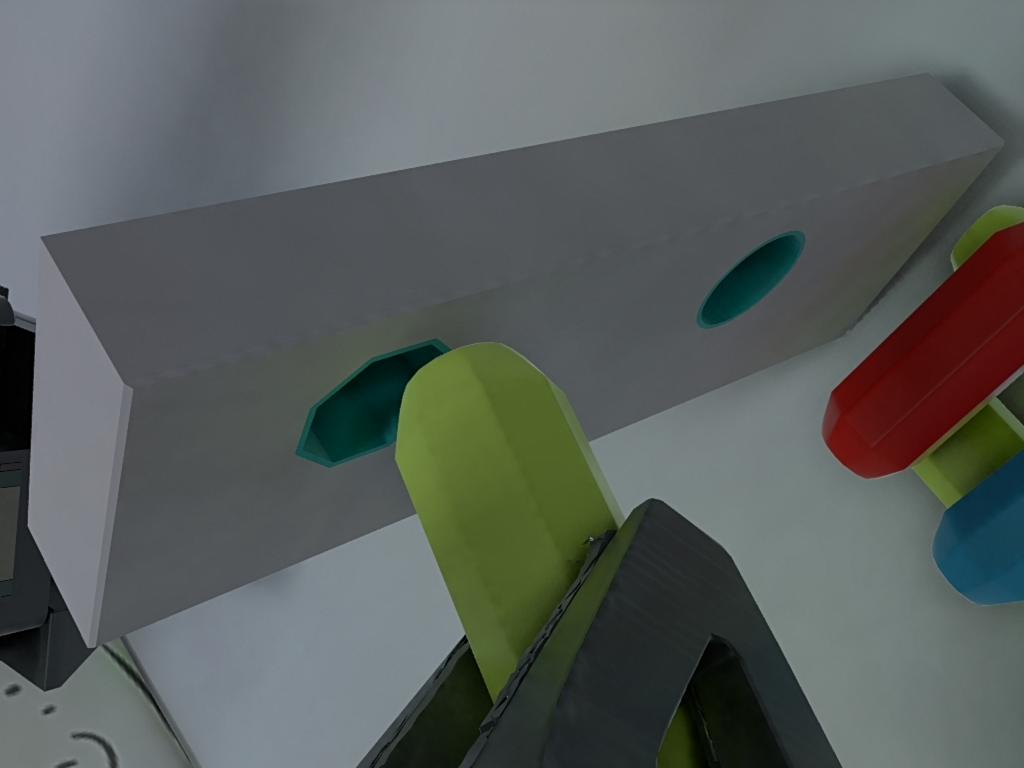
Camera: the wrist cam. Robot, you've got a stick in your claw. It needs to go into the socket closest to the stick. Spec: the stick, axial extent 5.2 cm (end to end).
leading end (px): (458,373)
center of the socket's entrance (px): (380,405)
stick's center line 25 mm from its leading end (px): (548,576)
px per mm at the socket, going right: 8.6
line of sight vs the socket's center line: 65°
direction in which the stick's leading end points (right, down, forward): [-0.39, -0.84, 0.38]
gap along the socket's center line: 4.9 mm
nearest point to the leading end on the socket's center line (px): (402,437)
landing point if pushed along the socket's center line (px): (434,341)
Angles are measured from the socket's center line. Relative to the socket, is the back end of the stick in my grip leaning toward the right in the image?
No
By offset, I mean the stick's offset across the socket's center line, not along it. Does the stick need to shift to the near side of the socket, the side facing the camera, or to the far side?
far
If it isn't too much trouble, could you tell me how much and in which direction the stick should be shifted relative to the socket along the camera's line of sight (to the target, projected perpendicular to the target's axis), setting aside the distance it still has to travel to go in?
5.6 mm away from the camera
